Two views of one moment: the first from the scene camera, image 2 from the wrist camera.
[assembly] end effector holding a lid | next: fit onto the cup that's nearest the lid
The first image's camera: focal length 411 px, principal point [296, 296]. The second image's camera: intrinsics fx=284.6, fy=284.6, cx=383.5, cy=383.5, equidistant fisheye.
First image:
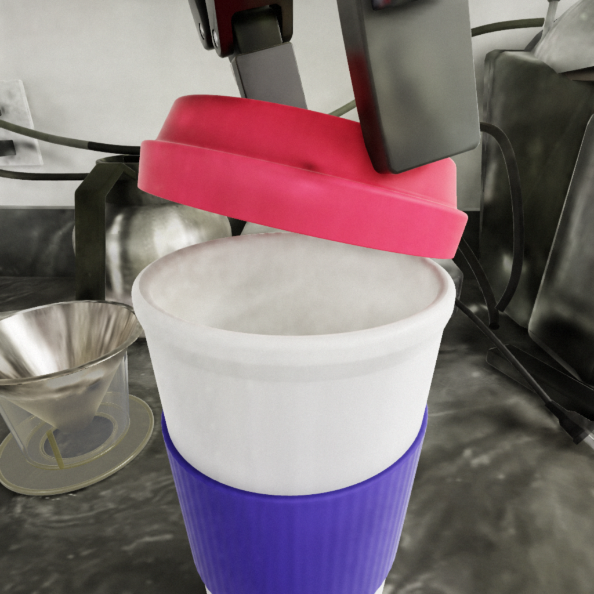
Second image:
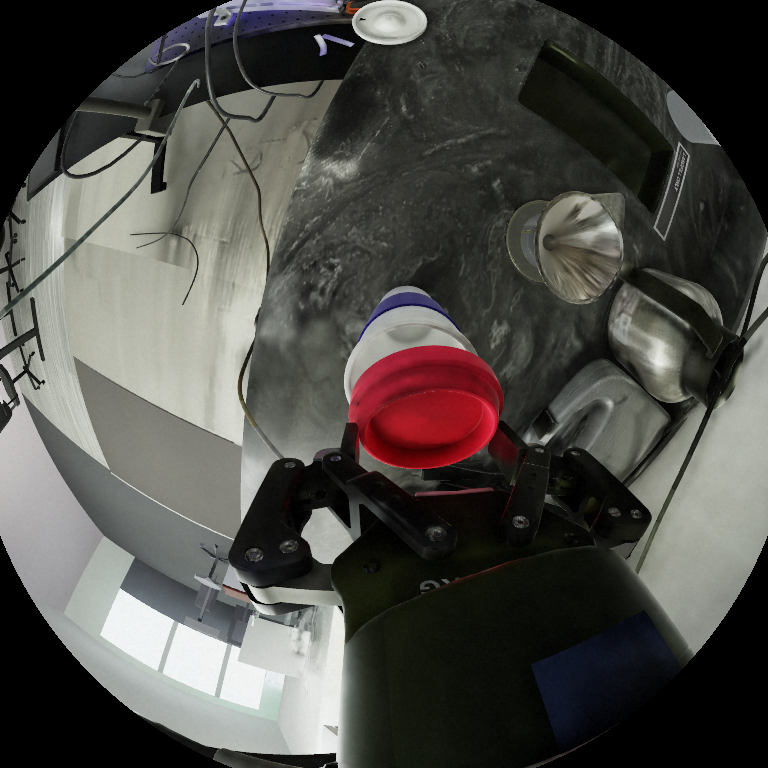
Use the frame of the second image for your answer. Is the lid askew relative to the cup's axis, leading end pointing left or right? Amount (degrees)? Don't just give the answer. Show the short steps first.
Leading end at [425, 404]
20 mm back along its center line: [429, 432]
If it were straight, that would be at [428, 425]
The difference has a component of 0.7 px right
At about 1.81 px/mm, that's 0.7 / 1.81 = 0.4 mm
Its tail end leans asin(0.4 / 20) = 1° that way, so its leading end points left
Answer: left, 1 degree
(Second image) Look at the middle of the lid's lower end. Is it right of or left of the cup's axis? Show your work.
Leading end at [425, 404], cup at [414, 388]
Gap along the axis ≈ 12.6 mm
Pushed straight on, it lands at [424, 393]
Its miss has a component of 9.1 px right
Scale that way ≈ 1.57 px/mm
Offset = 9.1 / 1.57 = 5.8 mm
Answer: right
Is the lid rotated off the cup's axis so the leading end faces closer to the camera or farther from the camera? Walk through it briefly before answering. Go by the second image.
If it were straight, the lid would be seen about 35° from end-on
It's seen about 50° from end-on
Its tail end leans 50 - 35 = 15° farther from the camera, so its leading end points closer to the camera
Answer: closer
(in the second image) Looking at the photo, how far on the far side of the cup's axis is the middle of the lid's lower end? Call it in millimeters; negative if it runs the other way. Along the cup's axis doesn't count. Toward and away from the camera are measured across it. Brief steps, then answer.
The second image: leading end at [425, 404], cup at [414, 388]
The first image: leading end at [298, 219], cup at [293, 267]
Let g be the gap along the axis, d the offset away from the second image's camera, and s the offset to the right in the second image
s ≈ 5.8 mm
In the second image it looks 10.7 mm out along the axis: 0.52 g + 0.85 d - 0.03 s = 10.7
In the first image it looks 14.4 mm out along the axis: 0.95 g + 0.16 d + 0.28 s = 14.4
Solving: g = 12.6 mm, d = 5.1 mm
Answer: 5.1
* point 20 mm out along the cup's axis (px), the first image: [293, 198]
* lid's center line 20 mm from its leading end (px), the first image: [313, 149]
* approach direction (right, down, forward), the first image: [0.00, 0.92, 0.39]
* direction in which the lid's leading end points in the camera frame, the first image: [-0.22, 0.95, 0.24]
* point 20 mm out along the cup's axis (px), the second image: [415, 406]
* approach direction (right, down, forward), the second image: [0.04, -0.51, 0.86]
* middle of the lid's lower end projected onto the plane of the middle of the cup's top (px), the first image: [298, 259]
